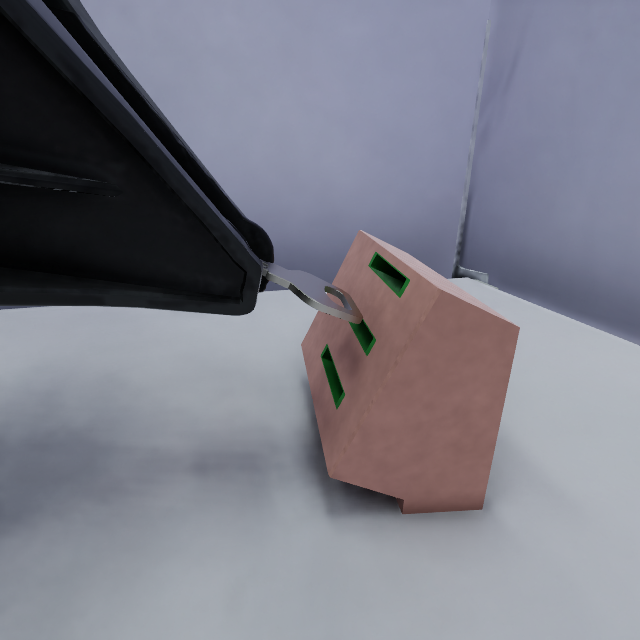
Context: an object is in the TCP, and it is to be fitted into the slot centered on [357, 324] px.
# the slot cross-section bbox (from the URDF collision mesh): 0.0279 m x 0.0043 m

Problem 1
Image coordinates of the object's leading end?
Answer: (355, 308)

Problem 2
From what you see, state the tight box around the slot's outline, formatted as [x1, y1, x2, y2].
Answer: [345, 301, 373, 351]

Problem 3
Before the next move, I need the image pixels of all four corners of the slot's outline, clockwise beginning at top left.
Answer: (351, 301), (373, 337), (365, 351), (345, 313)

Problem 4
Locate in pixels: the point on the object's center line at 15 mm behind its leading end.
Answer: (304, 286)

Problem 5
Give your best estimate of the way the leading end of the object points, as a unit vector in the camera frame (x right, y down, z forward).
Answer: [0.89, 0.37, 0.28]

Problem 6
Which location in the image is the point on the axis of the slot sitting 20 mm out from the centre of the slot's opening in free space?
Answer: (294, 297)

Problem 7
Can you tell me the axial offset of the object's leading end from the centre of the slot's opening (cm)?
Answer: 0.5 cm

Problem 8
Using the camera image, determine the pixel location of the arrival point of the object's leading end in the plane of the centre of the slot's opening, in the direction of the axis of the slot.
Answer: (371, 315)

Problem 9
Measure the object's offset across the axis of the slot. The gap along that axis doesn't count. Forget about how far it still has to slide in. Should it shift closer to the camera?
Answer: No

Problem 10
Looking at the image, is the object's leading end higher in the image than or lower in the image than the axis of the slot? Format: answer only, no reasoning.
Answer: Higher

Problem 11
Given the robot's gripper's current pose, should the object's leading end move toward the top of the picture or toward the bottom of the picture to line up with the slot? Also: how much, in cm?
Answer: Down, 0.4 cm

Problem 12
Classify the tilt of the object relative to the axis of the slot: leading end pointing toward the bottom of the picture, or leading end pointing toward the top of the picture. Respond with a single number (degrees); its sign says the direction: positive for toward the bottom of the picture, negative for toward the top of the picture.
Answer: 0

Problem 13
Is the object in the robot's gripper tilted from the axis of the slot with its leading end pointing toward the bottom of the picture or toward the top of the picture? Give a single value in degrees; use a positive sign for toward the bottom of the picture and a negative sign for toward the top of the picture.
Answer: 0
